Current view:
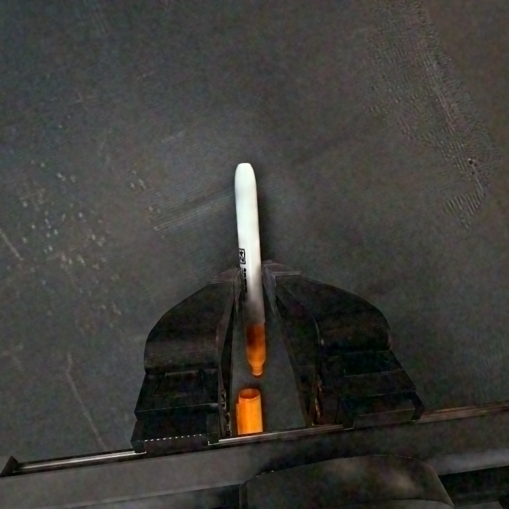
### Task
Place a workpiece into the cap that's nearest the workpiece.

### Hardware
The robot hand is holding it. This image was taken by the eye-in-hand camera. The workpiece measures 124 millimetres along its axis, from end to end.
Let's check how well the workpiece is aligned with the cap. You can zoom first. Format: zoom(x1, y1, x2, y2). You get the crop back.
zoom(210, 330, 310, 430)
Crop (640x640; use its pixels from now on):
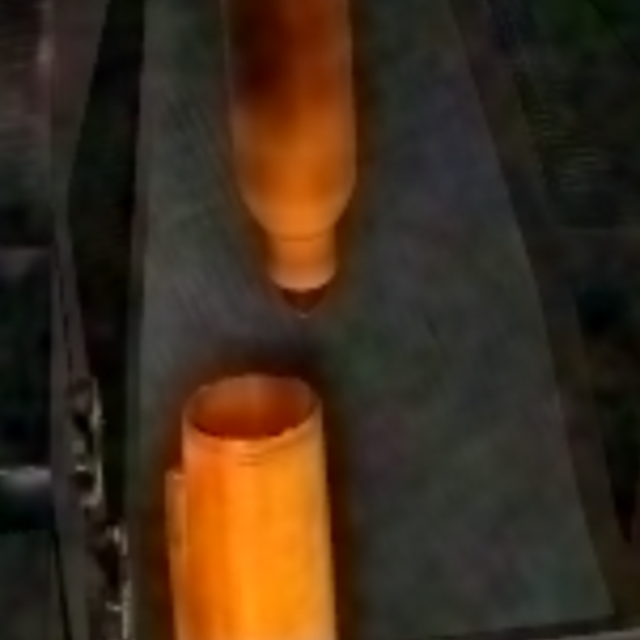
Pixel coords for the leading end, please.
(305, 314)
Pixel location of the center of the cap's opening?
(251, 405)
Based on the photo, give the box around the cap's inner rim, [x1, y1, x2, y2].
[192, 375, 310, 437]
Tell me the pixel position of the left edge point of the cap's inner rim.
(191, 409)
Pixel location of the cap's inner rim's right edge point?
(310, 400)
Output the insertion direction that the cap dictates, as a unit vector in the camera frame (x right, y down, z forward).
[0.06, 1.00, 0.00]
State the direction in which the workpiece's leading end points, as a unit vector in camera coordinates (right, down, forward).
[0.06, 0.98, 0.19]
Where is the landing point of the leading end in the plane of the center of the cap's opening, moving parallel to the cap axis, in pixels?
(311, 408)
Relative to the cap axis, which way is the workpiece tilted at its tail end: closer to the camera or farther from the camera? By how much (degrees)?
closer, 11°
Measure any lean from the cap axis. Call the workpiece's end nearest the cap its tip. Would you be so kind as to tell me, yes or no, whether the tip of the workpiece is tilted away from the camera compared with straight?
Yes
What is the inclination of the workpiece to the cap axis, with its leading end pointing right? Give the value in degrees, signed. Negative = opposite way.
0
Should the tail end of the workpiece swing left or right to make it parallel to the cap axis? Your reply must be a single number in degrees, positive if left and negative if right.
0
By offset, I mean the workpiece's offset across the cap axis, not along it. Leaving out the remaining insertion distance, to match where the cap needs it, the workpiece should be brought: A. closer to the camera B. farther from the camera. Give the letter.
B
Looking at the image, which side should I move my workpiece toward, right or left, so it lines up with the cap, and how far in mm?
Left, 5.6 mm
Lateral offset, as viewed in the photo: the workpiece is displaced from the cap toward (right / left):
Right
